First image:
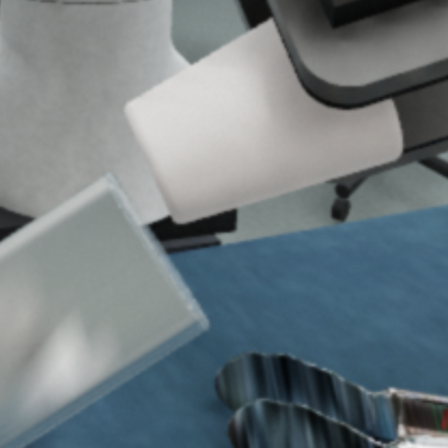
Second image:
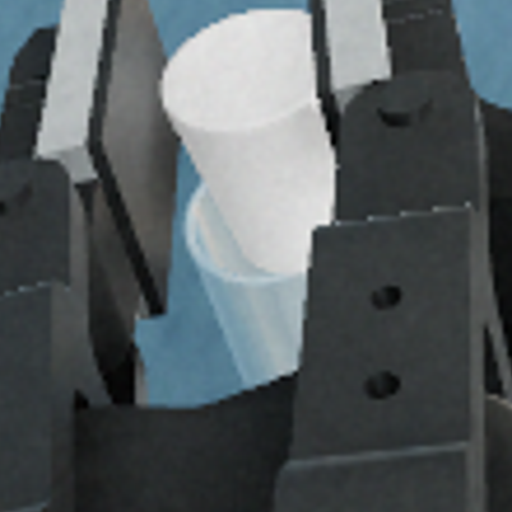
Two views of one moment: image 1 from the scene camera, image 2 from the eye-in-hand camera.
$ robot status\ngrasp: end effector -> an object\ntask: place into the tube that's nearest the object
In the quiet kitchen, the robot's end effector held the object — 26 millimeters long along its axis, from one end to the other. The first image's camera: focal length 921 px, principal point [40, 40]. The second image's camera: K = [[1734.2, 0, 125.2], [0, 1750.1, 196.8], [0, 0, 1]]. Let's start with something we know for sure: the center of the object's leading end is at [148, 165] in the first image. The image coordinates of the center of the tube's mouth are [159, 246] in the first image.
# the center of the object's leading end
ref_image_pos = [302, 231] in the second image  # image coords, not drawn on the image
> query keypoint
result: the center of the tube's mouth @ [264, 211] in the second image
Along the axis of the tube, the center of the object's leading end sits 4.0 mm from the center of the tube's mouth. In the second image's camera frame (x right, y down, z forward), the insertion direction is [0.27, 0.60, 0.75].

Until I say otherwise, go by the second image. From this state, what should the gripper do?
Tilt the object's back end 9.1° to the near side, pivoting on its leading end. Move the object 3.6 mm left and 8.1 mm to the far side. Then slide it straight in.
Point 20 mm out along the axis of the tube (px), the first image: [303, 154]
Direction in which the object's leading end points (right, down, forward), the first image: [-0.91, 0.41, 0.06]
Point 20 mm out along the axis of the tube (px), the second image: [229, 108]
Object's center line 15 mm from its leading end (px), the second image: [272, 140]
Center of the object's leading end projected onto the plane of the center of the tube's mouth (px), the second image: [308, 251]
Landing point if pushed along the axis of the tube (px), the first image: [119, 184]
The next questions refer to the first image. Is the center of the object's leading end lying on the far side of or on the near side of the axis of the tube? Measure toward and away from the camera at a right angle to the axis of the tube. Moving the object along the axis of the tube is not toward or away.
Near side
